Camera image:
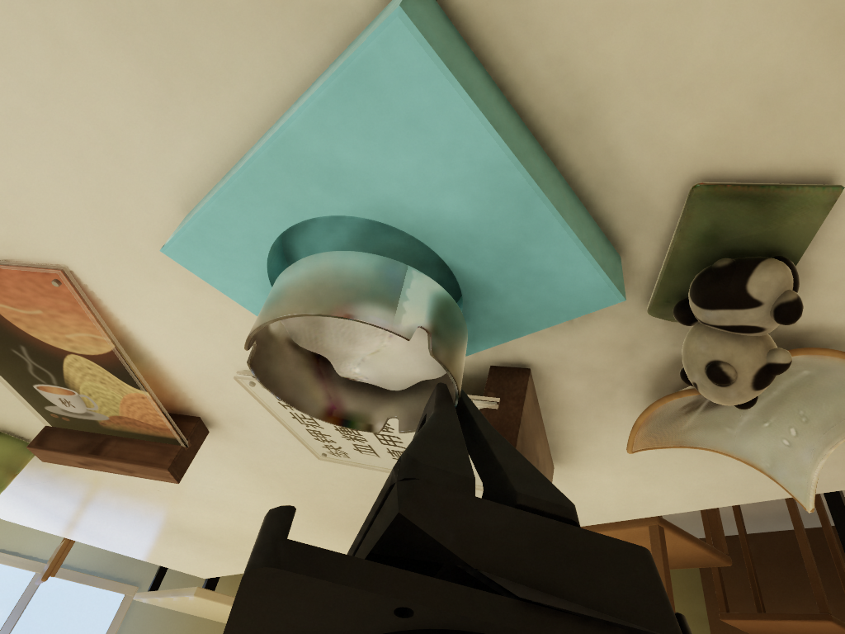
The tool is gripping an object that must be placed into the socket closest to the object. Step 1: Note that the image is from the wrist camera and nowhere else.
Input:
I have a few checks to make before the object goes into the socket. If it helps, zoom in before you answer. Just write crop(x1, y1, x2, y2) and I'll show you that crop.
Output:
crop(80, 80, 520, 520)
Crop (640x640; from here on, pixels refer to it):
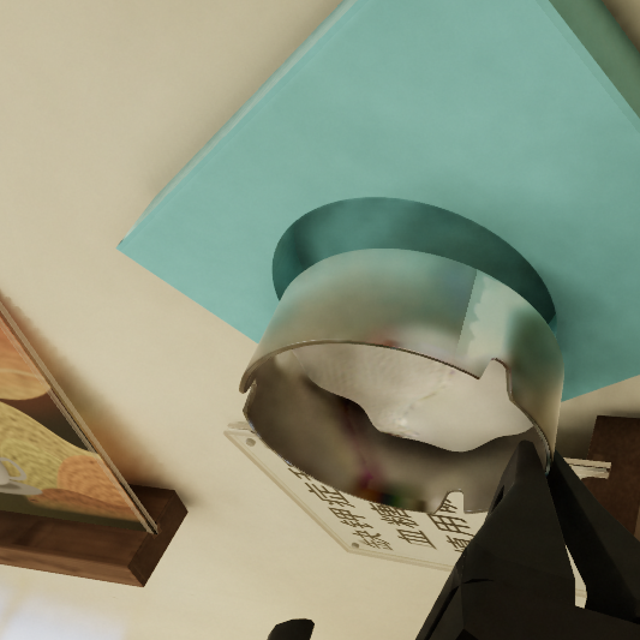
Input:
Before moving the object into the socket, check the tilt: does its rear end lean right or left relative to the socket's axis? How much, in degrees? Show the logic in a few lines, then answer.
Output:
Leading end at [422, 351]
30 mm back along its center line: [395, 441]
If it were straight, that would be at [394, 441]
The difference has a component of 0.8 px right
At about 3.9 px/mm, that's 0.8 / 3.9 = 0.2 mm
Its rear end leans asin(0.2 / 30) = 0° that way
Final answer: 0°
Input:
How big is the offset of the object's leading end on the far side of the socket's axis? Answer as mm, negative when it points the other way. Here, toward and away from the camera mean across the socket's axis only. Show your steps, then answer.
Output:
Leading end at [422, 351], socket at [413, 313]
Gap along the axis ≈ 10.8 mm
Pushed straight in, it lands at [431, 323]
Its miss has a component of 4.3 px to the far side
Scale that way ≈ 2.15 px/mm
Offset = 4.3 / 2.15 = 2.0 mm
Final answer: 2.0
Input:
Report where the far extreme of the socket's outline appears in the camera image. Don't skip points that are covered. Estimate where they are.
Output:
[390, 388]
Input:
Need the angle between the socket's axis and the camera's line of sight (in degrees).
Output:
51
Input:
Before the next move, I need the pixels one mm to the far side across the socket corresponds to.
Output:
2.2
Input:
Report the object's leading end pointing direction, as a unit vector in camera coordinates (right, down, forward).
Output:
[0.17, -0.77, 0.62]
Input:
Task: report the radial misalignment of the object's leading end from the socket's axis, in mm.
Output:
6.1
